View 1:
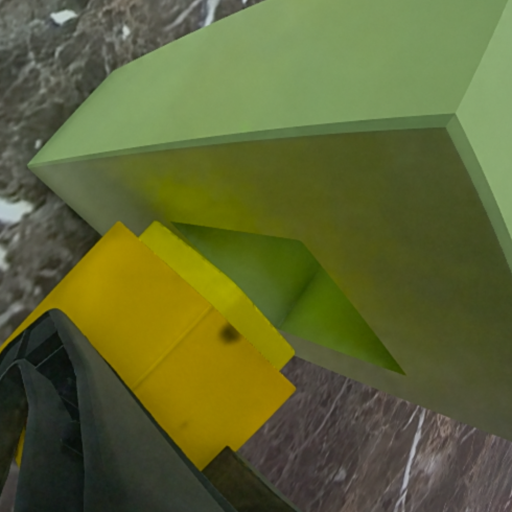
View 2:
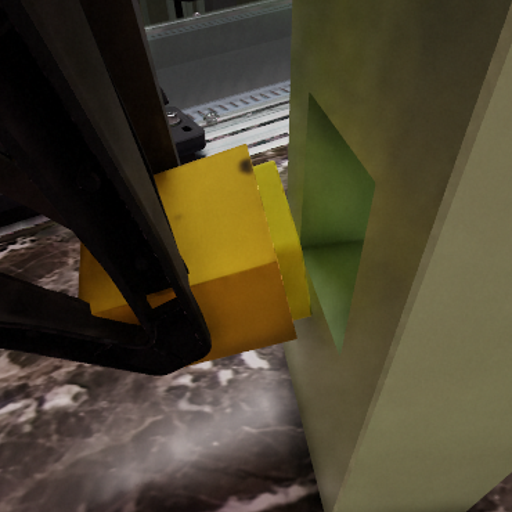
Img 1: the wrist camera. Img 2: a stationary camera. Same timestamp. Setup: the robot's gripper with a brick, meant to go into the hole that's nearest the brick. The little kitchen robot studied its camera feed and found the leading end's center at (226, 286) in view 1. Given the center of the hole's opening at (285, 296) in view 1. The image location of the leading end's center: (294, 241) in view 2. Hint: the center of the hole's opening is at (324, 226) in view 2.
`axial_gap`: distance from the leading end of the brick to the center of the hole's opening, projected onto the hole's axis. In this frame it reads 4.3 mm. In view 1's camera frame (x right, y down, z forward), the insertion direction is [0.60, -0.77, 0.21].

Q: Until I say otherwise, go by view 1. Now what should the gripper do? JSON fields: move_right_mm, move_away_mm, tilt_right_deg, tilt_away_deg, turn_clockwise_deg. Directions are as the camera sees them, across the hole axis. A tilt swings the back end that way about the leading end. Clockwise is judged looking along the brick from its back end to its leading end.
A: {"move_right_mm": 9.7, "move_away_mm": -2.1, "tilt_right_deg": 8, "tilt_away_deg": -9, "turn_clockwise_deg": -14}
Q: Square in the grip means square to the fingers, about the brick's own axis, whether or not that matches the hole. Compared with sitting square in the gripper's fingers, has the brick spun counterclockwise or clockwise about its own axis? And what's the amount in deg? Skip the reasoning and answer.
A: 13° clockwise
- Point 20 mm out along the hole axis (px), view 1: (219, 389)
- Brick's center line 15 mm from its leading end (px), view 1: (168, 347)
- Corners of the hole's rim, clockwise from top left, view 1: (169, 221), (300, 240), (407, 376), (276, 328)
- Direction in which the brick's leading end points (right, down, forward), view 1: [0.69, -0.72, 0.04]
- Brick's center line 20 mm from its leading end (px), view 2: (208, 266)
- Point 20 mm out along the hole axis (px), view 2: (223, 240)
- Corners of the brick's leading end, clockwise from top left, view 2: (272, 152), (302, 251), (313, 320), (288, 235)
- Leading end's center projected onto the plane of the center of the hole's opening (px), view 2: (313, 239)
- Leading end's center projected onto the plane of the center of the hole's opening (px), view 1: (239, 267)
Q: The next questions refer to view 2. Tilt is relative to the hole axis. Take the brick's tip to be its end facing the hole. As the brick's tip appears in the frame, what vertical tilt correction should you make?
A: Tip tilted down
